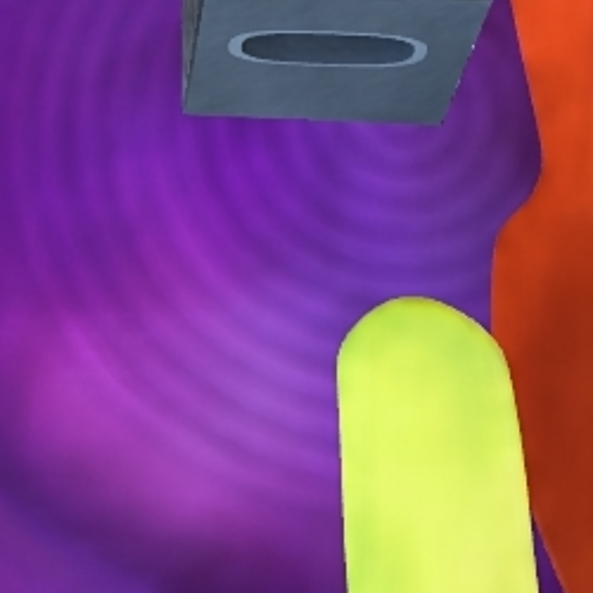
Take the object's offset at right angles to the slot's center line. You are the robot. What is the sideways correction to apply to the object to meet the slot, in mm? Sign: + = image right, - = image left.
-7.1 mm

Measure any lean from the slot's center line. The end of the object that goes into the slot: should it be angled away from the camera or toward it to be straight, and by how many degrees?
Away from the camera, 3°

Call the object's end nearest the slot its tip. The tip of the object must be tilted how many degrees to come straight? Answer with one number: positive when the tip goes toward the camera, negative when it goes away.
-3°

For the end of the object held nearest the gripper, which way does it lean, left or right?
right

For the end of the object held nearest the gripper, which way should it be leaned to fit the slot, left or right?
left

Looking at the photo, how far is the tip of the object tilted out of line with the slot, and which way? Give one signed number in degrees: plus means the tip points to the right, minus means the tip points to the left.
-2°

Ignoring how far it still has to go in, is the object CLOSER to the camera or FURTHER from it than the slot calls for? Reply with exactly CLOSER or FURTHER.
FURTHER

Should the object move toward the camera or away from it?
toward

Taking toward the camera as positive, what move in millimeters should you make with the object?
4.4 mm
